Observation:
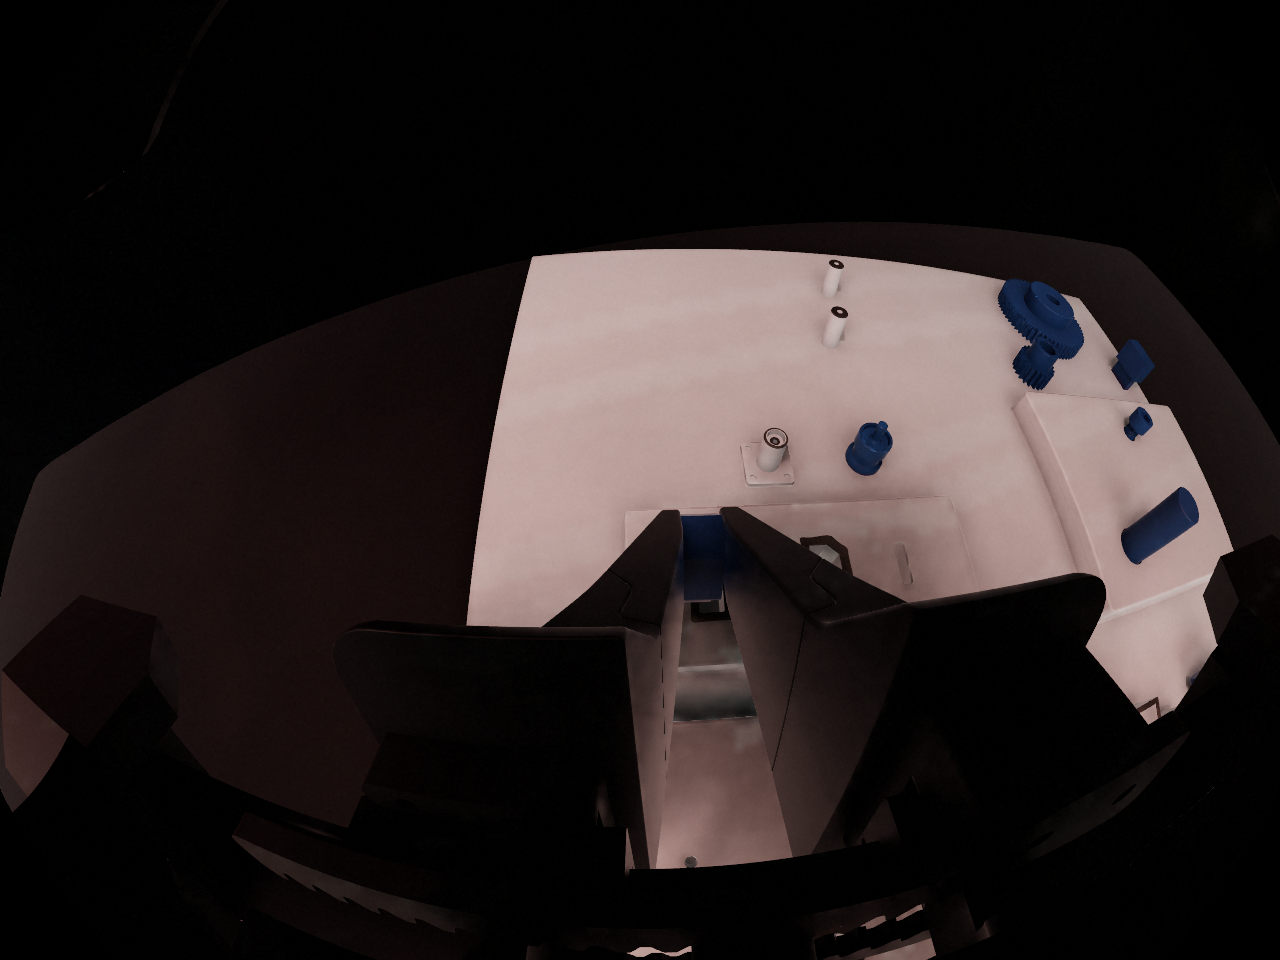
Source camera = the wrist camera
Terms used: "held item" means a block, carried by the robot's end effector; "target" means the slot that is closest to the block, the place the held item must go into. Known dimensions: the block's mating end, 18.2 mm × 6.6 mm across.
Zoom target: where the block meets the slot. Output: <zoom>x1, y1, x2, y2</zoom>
<zoom>610, 470, 820, 680</zoom>
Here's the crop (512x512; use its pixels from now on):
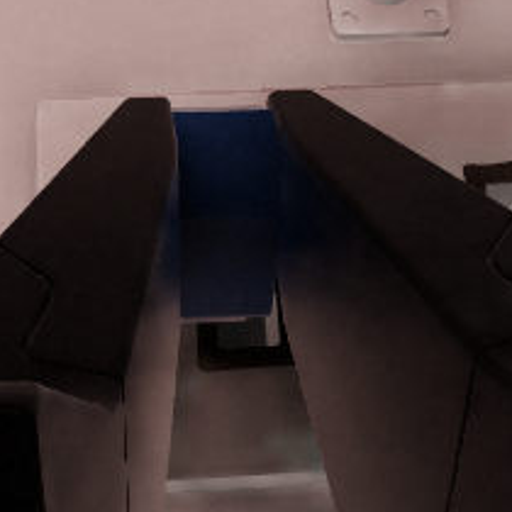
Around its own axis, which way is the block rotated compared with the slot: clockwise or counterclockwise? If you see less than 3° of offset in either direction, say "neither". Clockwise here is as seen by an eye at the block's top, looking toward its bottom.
neither
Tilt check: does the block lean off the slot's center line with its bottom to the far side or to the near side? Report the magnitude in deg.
6.7° to the far side
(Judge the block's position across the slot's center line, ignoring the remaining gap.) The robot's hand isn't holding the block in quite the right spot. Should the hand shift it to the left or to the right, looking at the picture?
It should shift it to the right.
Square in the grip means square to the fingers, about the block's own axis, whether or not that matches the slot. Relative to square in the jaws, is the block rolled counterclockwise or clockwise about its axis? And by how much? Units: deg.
1.1° clockwise
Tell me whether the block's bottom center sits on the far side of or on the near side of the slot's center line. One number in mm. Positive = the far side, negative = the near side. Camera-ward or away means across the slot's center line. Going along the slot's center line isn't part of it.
-4
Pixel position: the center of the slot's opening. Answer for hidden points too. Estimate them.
(243, 270)
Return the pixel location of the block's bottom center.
(210, 237)
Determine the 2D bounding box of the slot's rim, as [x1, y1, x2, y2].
[206, 194, 281, 349]
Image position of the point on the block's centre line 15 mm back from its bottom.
(219, 198)
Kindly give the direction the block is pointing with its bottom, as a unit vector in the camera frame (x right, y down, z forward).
[0.05, 0.42, 0.91]
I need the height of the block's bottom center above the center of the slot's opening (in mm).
17
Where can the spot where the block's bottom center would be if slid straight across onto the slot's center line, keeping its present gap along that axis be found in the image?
(259, 217)
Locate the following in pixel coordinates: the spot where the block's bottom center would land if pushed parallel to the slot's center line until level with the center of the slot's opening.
(199, 288)
